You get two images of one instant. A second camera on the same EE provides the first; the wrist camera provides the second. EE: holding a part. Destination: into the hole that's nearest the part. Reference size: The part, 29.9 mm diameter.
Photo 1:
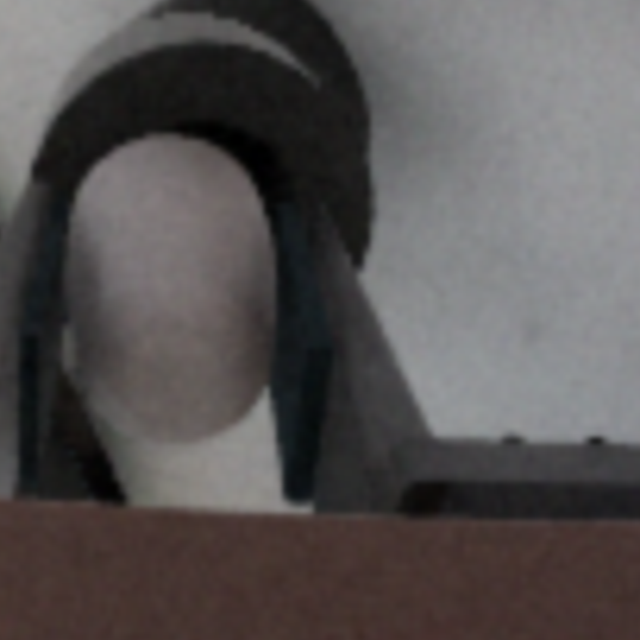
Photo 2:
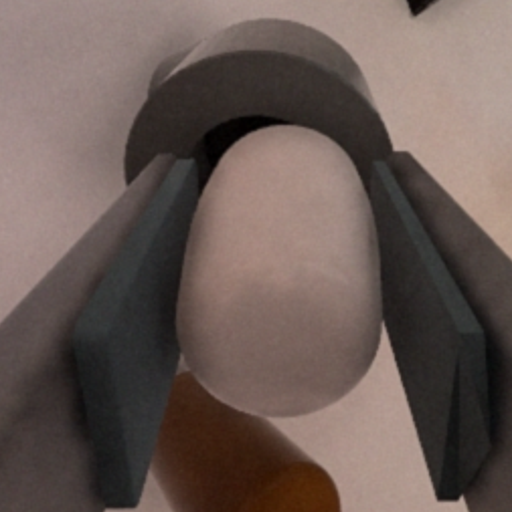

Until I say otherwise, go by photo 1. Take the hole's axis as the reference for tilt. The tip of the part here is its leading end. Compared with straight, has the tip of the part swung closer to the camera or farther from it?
closer
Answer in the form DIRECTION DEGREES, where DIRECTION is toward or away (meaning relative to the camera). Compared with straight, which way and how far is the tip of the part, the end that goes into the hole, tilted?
toward 7
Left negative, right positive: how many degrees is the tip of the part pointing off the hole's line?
3°
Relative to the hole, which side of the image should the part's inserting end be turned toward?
Left
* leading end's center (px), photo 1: (167, 225)
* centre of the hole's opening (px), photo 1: (201, 218)
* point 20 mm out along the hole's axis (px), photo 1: (212, 260)
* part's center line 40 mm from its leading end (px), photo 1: (174, 362)
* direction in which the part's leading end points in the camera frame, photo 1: [0.04, -0.49, 0.87]
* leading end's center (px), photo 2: (285, 197)
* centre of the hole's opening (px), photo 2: (259, 186)
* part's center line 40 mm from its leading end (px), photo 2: (278, 329)
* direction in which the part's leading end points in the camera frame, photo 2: [0.02, -0.30, 0.95]
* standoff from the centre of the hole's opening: 4.3 mm
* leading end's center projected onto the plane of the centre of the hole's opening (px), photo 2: (286, 186)
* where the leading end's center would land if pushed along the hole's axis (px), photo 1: (166, 216)
